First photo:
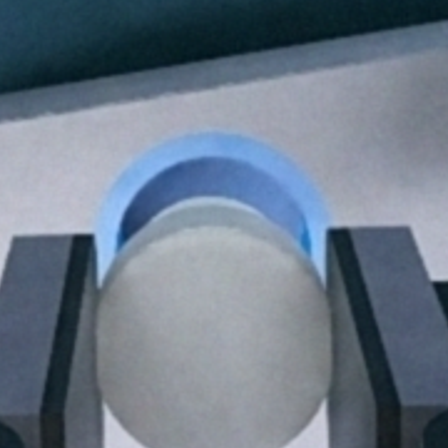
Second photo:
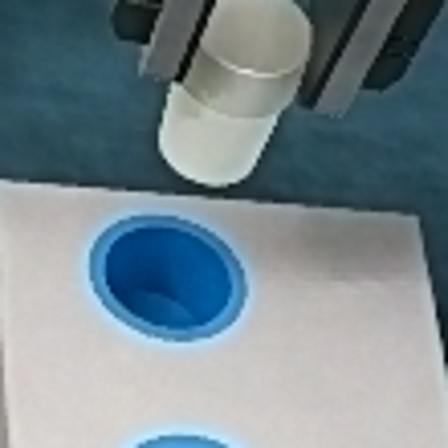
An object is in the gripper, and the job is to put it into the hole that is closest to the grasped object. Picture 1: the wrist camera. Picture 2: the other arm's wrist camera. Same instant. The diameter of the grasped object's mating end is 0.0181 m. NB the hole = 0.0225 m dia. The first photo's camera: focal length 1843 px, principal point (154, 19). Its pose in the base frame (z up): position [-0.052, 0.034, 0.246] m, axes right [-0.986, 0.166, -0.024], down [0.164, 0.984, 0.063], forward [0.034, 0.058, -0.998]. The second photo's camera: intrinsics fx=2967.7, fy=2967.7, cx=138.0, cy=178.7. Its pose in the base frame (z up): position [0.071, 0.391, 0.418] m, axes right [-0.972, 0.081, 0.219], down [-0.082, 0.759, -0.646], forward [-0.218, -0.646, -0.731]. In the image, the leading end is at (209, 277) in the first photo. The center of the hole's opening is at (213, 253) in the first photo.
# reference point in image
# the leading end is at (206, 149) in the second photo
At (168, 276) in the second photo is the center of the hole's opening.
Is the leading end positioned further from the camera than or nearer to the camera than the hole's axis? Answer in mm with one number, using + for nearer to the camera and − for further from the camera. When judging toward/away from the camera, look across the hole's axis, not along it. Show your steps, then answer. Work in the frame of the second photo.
Leading end at (206, 149), hole at (168, 276)
Gap along the axis ≈ 29.6 mm
Pushed straight in, it lands at (166, 261)
Its miss has a component of 13.4 px further from the camera
Scale that way ≈ 4.34 px/mm
Offset = 13.4 / 4.34 = 3.1 mm
So: -3.1
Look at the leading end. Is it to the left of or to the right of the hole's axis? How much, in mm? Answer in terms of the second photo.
Left, 1.2 mm
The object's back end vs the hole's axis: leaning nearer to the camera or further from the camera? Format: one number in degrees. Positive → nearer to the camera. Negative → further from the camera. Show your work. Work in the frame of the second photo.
If it were straight, the object would be seen about 44° from end-on
It's seen about 44° from end-on
Its back end leans 44 - 44 = 0°
So: 0
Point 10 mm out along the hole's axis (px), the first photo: (214, 271)
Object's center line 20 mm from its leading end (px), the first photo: (212, 322)
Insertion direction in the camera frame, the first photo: [0.02, -0.06, 1.00]
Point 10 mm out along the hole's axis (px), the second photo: (181, 240)
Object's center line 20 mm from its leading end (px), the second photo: (236, 68)
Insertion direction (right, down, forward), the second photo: [-0.22, 0.65, 0.73]
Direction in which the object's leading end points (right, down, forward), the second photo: [-0.22, 0.65, 0.73]
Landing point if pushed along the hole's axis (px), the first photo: (208, 225)
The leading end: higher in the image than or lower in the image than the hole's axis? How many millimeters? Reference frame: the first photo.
Higher, 3.3 mm
